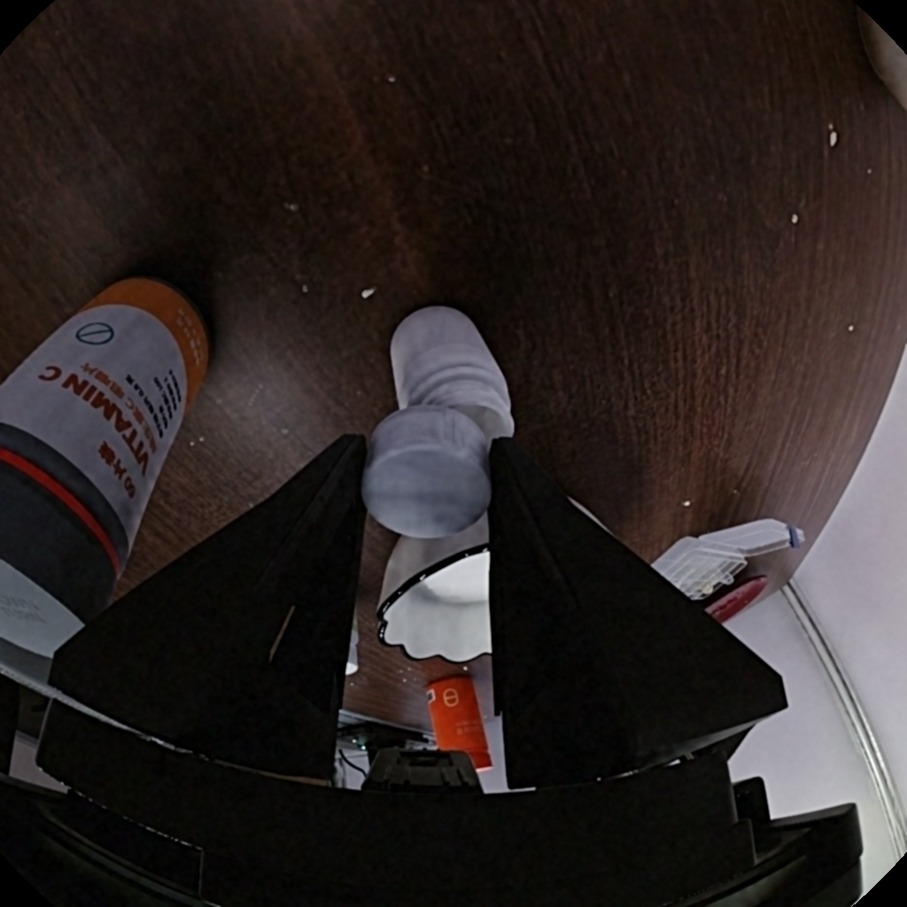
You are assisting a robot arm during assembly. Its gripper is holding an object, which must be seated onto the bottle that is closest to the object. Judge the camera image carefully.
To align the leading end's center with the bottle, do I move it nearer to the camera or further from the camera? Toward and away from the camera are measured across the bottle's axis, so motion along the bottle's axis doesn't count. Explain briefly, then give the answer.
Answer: Leading end at (428, 455), bottle at (467, 440)
Gap along the axis ≈ 5.0 mm
Pushed straight on, it lands at (425, 441)
Its miss has a component of 9.9 px nearer to the camera
Scale that way ≈ 2.9 px/mm
Offset = 9.9 / 2.9 = 3.4 mm
Answer: Further

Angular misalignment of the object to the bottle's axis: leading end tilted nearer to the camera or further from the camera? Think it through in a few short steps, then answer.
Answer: Leading end at (428, 455)
10 mm back along its center line: (426, 482)
If it were straight, that would be at (434, 483)
The difference has a component of 3.0 px nearer to the camera
At about 3.02 px/mm, that's 3.0 / 3.02 = 1.0 mm
Its back end leans asin(1.0 / 10) = 6° that way, so its leading end points further from the camera
Answer: Further

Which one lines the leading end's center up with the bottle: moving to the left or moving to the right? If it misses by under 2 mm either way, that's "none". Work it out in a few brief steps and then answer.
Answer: Leading end at (428, 455), bottle at (467, 440)
Gap along the axis ≈ 5.0 mm
Pushed straight on, it lands at (425, 441)
Its miss has a component of 41.5 px to the left
Scale that way ≈ 3.87 px/mm
Offset = 41.5 / 3.87 = 10.7 mm
Answer: Right

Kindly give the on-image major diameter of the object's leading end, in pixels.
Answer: 119

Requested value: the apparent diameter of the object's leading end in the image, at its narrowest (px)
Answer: 93

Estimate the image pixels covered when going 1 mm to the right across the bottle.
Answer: 3.8

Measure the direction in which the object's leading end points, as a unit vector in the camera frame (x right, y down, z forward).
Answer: [-0.01, -0.62, 0.78]

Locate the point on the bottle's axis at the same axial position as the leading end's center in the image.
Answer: (472, 452)
